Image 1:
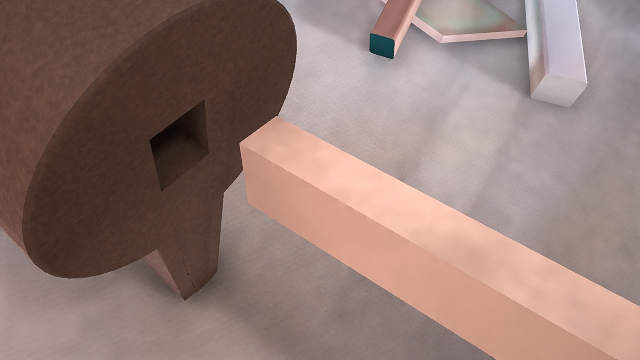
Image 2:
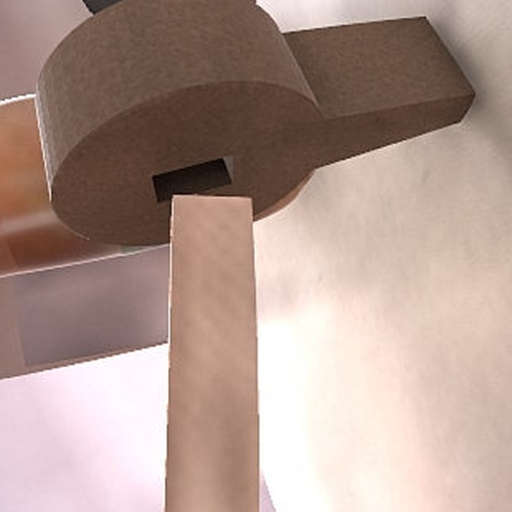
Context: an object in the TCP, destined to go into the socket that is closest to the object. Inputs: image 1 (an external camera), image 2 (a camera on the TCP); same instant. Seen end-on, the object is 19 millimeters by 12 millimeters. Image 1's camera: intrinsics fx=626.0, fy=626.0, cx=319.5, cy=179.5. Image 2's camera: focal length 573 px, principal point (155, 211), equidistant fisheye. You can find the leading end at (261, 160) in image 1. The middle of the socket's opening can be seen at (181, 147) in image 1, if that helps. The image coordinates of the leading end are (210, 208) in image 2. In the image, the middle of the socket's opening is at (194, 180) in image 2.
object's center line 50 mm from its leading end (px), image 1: (446, 267)
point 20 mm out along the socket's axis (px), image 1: (243, 201)
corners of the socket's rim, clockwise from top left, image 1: (149, 140), (204, 99), (208, 153), (161, 192)
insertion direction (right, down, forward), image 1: [-0.74, -0.61, 0.27]
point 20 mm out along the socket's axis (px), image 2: (214, 243)
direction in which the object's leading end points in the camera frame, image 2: [0.03, -0.87, 0.48]
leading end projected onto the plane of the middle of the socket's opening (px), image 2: (194, 158)
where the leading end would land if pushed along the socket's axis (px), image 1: (216, 122)
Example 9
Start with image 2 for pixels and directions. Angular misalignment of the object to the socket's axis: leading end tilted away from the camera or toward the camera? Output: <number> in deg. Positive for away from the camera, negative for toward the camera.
+4
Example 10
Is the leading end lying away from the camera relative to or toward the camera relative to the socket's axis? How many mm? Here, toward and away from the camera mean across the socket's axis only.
toward, 10.8 mm
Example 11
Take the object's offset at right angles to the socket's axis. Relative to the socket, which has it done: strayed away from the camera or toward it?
toward
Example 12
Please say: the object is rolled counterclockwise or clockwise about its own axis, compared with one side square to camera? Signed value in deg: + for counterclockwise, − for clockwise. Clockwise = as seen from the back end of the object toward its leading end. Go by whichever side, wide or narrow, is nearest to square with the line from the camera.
-6
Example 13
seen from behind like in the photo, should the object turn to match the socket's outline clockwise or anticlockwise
anticlockwise
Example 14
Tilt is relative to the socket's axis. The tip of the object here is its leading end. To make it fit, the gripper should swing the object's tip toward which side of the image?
Left
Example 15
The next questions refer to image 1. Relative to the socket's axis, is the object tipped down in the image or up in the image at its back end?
up
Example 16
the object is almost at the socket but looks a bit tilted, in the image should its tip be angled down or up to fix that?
its tip should be angled up.
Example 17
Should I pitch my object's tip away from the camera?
No.
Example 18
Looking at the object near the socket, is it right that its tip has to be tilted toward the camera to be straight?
Yes
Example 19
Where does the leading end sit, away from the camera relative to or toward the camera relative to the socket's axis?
away
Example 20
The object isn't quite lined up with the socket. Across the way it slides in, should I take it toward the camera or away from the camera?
toward
